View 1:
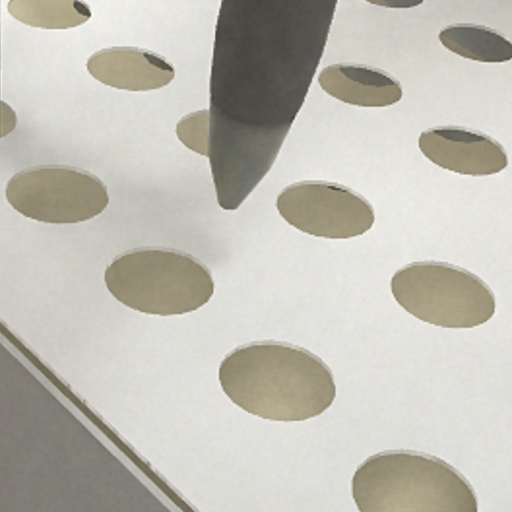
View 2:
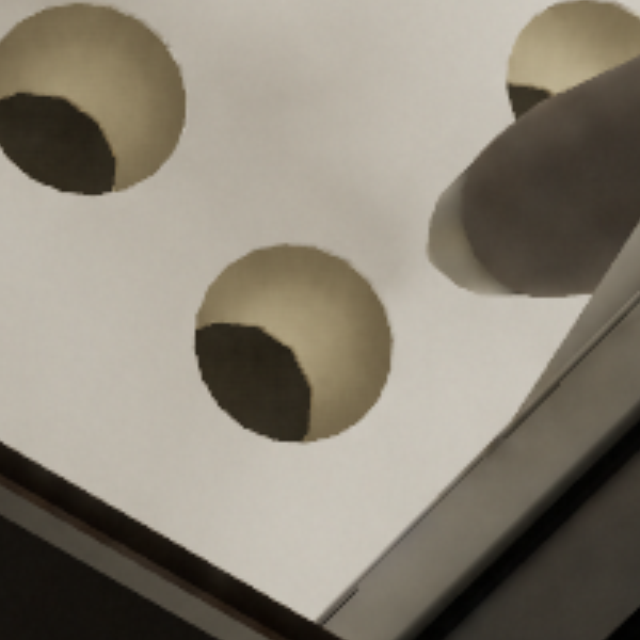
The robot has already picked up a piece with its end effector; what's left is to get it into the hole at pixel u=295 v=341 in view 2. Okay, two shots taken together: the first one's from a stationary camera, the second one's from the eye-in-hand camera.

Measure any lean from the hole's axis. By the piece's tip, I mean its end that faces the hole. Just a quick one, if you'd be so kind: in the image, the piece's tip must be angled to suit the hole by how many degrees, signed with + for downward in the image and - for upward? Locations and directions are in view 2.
+7°
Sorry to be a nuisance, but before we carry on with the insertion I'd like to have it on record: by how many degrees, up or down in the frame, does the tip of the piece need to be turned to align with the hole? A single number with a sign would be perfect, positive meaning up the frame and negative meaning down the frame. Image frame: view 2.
-7°
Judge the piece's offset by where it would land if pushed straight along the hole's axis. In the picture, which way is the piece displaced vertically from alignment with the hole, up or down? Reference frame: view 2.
Up
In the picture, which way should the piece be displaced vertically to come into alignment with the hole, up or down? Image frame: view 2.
Down
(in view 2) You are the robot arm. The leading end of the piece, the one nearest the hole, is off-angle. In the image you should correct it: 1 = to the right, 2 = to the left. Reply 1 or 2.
1
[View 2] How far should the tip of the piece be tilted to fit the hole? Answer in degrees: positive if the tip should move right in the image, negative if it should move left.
+4°
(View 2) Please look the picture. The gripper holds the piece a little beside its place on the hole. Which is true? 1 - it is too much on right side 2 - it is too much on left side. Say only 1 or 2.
1
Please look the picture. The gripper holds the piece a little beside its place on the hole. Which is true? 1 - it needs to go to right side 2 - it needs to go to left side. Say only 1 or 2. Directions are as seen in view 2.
2
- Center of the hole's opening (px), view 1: (159, 280)
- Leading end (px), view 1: (228, 202)
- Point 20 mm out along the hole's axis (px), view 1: (181, 123)
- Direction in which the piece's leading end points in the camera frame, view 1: [-0.19, 0.77, 0.61]
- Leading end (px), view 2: (446, 251)
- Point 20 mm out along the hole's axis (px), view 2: (397, 246)
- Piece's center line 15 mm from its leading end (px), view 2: (545, 209)
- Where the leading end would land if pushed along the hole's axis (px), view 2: (400, 292)
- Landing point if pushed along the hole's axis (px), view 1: (218, 267)
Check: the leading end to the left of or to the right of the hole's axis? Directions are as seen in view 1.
Right
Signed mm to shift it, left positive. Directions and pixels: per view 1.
6.1 mm
